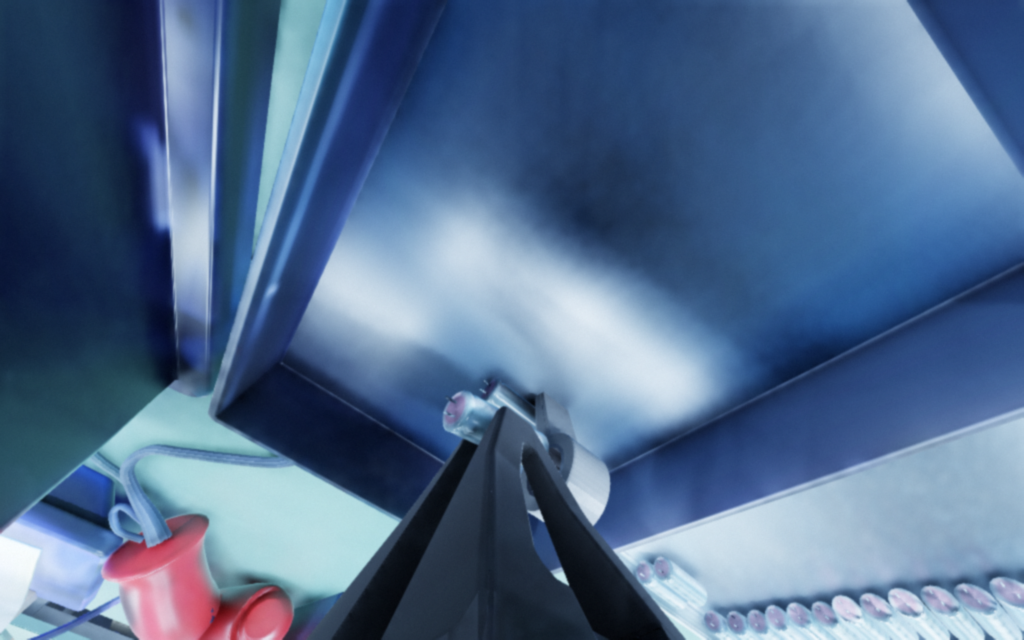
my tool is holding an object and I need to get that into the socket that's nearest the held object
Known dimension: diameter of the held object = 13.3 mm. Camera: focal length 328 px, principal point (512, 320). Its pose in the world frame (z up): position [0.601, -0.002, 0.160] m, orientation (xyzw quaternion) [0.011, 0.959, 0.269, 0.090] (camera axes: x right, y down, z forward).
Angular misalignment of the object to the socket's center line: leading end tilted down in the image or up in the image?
Up
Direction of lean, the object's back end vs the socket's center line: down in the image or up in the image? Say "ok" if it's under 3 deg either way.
Down
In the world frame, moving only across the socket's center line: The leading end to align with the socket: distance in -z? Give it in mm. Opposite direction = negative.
-7.2
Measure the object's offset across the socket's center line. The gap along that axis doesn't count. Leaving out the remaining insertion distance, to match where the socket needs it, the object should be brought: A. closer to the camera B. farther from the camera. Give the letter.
A
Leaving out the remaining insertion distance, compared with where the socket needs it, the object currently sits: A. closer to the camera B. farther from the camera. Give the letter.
B
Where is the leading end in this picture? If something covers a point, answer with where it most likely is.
(535, 451)
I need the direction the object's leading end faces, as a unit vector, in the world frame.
[-0.57, 0.77, -0.28]
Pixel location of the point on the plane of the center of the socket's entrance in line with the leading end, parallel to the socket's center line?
(541, 454)
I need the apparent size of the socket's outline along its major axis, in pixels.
49
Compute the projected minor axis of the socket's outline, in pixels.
26
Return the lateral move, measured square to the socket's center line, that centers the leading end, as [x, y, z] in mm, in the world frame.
[-1.9, -2.0, 7.2]
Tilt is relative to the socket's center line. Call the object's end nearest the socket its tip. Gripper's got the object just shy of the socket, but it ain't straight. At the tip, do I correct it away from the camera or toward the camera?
Toward
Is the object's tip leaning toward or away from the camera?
It's leaning away from the camera.
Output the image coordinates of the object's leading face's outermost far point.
(524, 444)
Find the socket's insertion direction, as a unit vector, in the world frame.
[-0.72, 0.70, 0.00]
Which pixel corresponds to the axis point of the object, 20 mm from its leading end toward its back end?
(499, 432)
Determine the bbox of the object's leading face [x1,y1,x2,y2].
[522, 433, 550, 470]
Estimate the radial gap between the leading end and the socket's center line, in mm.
7.7
